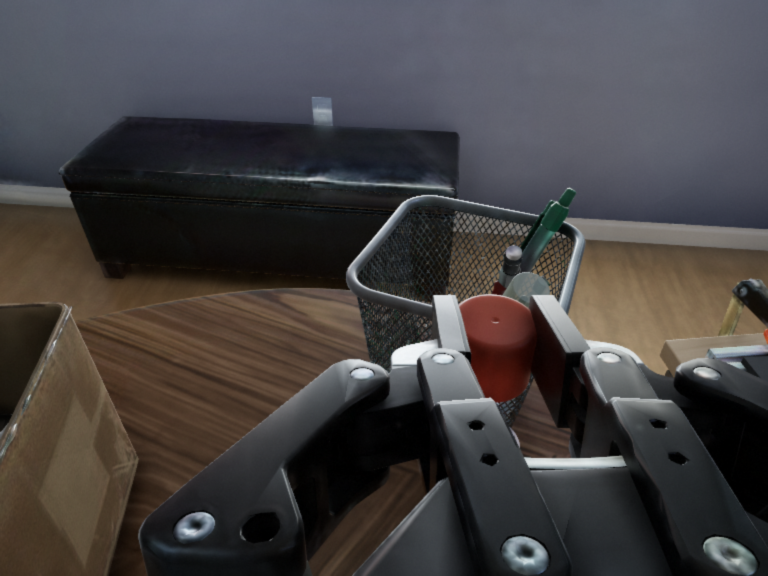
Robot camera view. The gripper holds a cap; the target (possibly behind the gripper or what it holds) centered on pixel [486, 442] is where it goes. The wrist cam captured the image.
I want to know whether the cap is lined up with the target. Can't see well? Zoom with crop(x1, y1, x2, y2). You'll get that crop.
crop(330, 290, 580, 540)
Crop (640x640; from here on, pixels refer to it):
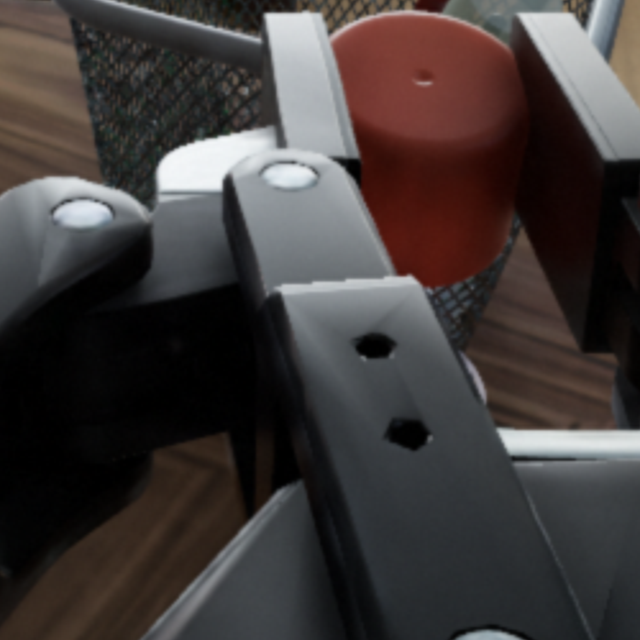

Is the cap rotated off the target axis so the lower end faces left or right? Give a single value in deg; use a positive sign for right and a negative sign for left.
1

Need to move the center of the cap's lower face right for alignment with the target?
Yes

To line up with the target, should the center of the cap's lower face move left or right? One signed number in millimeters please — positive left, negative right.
-4.3
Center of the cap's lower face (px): [401, 207]
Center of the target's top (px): [400, 390]
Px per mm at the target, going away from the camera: 5.9
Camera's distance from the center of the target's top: 20.7 cm
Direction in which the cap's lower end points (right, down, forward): [0.00, 0.78, 0.62]

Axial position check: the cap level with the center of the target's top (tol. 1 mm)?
No
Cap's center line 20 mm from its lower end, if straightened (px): [424, 85]
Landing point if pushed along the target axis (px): [370, 380]
